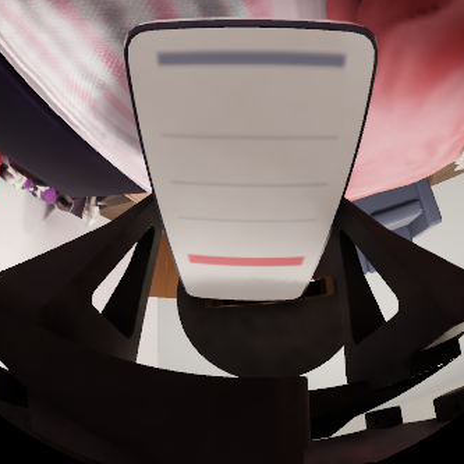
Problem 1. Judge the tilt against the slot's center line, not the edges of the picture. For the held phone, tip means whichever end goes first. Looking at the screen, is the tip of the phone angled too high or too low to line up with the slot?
Too low

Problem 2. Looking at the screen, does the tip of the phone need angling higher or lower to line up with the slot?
Higher

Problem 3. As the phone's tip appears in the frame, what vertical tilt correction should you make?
Tip tilted up

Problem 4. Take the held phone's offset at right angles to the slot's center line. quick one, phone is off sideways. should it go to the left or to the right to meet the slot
to the right

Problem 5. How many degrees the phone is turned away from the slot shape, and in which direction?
4.0° clockwise

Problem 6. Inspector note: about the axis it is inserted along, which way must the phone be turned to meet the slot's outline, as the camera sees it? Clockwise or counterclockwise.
counterclockwise

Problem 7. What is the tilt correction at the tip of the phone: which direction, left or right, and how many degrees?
Right, 9.5°

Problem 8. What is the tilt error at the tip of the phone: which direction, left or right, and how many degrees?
Left, 9.5°
